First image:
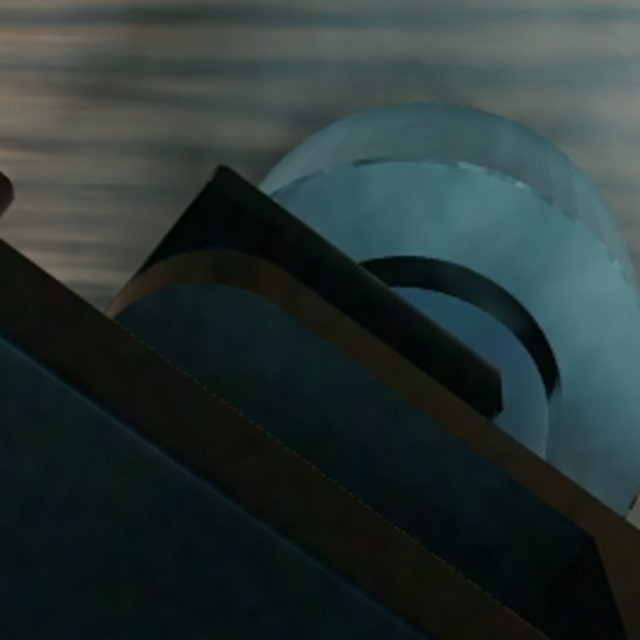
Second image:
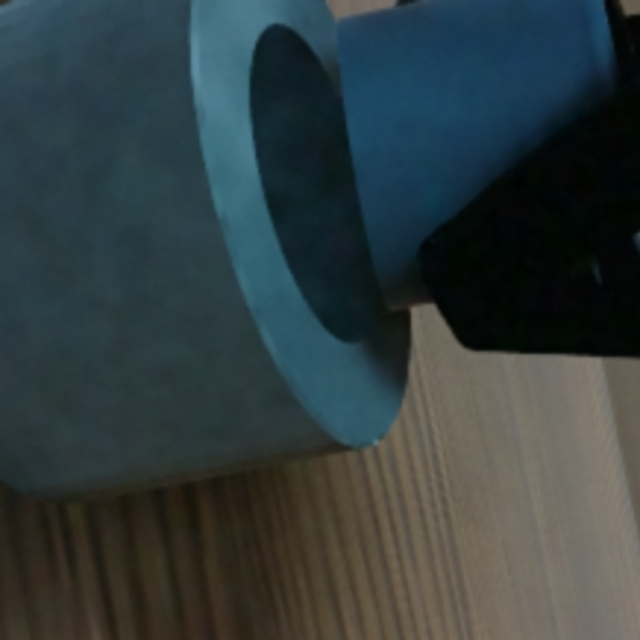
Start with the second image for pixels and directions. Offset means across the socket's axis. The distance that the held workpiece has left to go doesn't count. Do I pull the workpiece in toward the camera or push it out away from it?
Push it out away from the camera, 1.7 mm.

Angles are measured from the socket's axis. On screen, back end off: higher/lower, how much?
Lower, 5°

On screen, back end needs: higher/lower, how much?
Higher, 5°

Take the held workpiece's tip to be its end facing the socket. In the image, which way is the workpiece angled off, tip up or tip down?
Tip up

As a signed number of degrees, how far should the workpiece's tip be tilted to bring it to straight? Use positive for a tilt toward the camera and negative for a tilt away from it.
-12°

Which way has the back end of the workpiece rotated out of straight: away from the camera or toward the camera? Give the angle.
Away from the camera, 12°

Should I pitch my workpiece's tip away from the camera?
Yes.
